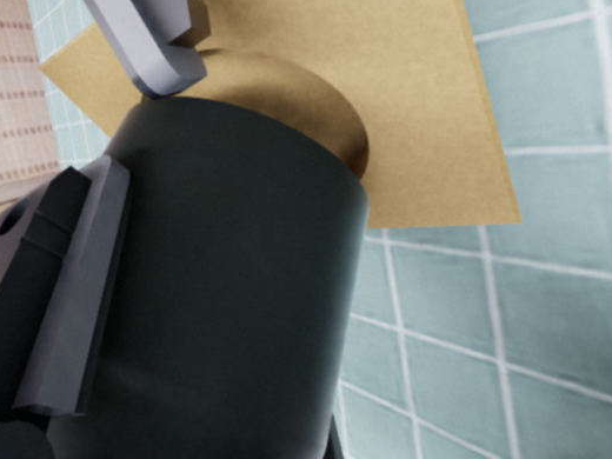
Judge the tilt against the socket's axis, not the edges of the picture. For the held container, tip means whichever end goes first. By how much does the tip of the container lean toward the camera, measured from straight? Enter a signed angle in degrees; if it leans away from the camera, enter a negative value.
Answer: 10°
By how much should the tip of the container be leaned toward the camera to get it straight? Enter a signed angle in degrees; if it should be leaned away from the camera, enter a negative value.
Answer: -10°
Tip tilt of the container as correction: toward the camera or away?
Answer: As correction, the tip should be tilted 10° away from the camera.
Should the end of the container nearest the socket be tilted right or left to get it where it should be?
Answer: left
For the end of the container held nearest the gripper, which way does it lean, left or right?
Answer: left
